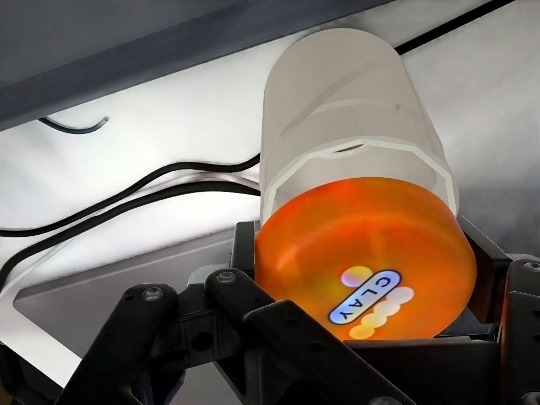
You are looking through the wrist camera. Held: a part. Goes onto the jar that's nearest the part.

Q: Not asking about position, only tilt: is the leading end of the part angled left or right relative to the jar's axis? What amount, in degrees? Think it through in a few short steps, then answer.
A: Leading end at [353, 258]
10 mm back along its center line: [359, 281]
If it were straight, that would be at [357, 281]
The difference has a component of 2.1 px right
At about 3.06 px/mm, that's 2.1 / 3.06 = 0.7 mm
Its tail end leans asin(0.7 / 10) = 4° that way, so its leading end points left
So: Left, 4°

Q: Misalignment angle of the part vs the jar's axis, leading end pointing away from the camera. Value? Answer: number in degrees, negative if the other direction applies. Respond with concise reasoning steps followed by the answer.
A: If it were straight, the part would be seen about 50° from end-on
It's seen about 48° from end-on
Its tail end leans 50 - 48 = 2° toward the camera, so its leading end points away from the camera
So: +2

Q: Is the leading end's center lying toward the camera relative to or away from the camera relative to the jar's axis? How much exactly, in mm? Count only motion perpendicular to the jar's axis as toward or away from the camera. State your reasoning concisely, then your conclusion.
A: Leading end at [353, 258], jar at [357, 218]
Gap along the axis ≈ 6.8 mm
Pushed straight on, it lands at [351, 244]
Its miss has a component of 24.8 px away from the camera
Scale that way ≈ 1.98 px/mm
Offset = 24.8 / 1.98 = 12.5 mm
So: Away, 12.5 mm

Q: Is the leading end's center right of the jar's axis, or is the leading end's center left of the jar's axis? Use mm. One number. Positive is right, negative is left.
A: -3.7
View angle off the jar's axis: 45°
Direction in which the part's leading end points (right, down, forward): [-0.04, -0.64, 0.77]
